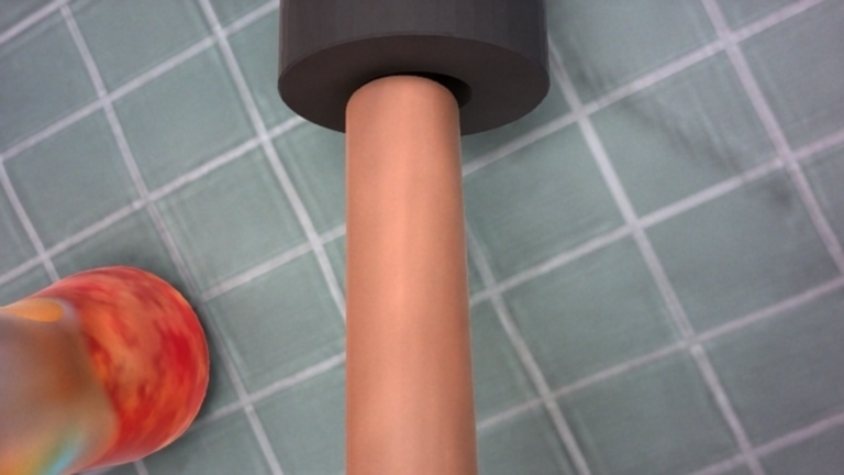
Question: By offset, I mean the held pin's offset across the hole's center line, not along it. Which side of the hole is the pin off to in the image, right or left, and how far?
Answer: Left, 2.9 mm

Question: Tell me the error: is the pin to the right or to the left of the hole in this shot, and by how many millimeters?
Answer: To the left, 2.9 millimeters

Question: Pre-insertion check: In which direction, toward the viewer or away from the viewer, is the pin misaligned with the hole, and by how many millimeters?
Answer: Toward the viewer, 4.5 mm

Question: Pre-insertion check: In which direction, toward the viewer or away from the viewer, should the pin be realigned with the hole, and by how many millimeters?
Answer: Away from the viewer, 4.5 mm

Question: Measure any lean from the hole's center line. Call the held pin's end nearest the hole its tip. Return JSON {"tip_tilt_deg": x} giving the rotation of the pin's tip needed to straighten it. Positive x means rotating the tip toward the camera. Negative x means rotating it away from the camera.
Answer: {"tip_tilt_deg": 8.5}
